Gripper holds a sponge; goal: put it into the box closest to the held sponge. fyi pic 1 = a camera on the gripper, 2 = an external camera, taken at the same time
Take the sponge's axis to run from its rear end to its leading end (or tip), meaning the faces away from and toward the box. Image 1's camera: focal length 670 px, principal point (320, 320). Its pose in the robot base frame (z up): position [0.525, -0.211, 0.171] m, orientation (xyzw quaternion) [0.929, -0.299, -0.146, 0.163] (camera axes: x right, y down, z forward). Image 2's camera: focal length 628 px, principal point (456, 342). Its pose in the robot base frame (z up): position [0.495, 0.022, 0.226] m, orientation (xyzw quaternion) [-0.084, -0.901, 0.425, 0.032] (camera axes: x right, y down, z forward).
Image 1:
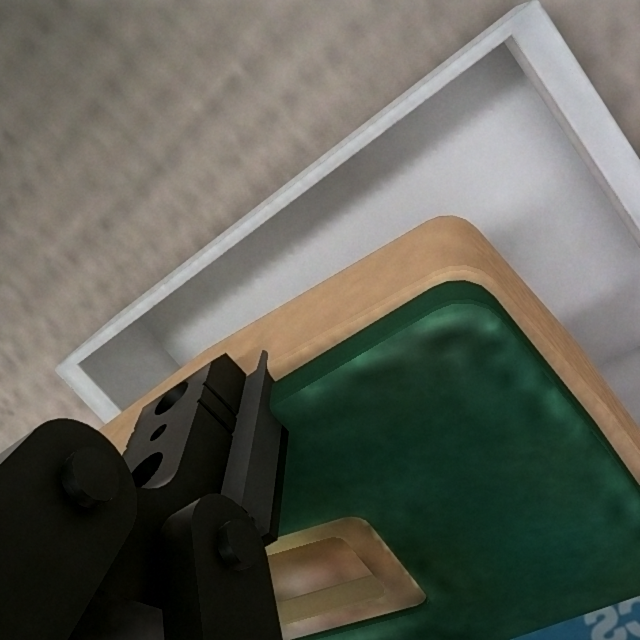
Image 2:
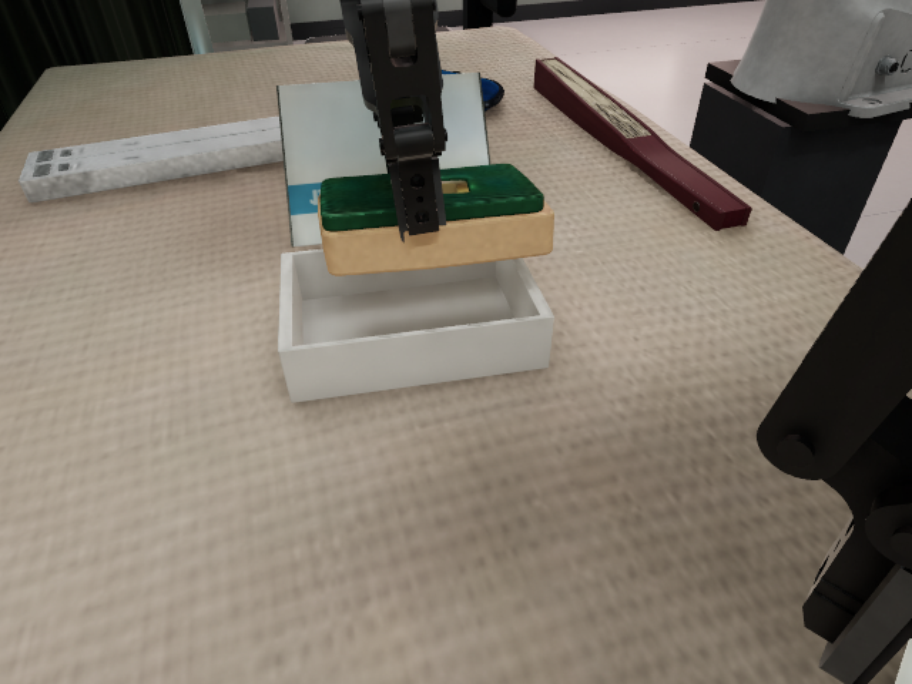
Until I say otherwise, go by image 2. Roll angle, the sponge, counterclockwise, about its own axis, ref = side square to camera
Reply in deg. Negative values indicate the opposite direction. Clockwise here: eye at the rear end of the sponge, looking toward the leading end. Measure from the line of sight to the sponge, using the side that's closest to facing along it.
6
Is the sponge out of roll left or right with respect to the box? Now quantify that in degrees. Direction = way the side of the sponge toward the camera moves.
Left, 1 degree
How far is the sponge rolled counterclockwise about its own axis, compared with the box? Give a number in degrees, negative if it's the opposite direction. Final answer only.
-1
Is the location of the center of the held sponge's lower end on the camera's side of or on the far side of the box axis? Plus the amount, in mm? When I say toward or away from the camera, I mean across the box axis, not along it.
Far side, 4.0 mm
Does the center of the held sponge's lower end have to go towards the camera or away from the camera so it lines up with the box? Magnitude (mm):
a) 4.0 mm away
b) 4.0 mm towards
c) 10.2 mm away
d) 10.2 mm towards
b
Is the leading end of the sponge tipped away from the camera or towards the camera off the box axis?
Towards
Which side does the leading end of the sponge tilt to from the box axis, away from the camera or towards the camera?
Towards
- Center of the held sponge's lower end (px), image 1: (319, 464)
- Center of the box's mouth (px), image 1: (377, 375)
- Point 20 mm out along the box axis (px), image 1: (368, 421)
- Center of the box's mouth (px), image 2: (408, 281)
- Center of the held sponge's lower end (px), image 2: (432, 242)
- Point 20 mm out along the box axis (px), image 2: (406, 249)
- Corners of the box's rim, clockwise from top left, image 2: (294, 252), (500, 231), (540, 315), (291, 345)
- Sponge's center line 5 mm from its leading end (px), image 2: (431, 233)
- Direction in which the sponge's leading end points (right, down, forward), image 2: [0.04, 0.86, 0.51]
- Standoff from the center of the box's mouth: 21.1 mm
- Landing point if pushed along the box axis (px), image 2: (433, 276)
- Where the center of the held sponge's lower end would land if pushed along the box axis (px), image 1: (335, 412)
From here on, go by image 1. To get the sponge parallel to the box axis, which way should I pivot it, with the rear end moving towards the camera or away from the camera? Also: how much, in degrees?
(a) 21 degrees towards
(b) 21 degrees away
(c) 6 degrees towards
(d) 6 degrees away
c
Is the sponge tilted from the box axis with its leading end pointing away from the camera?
No
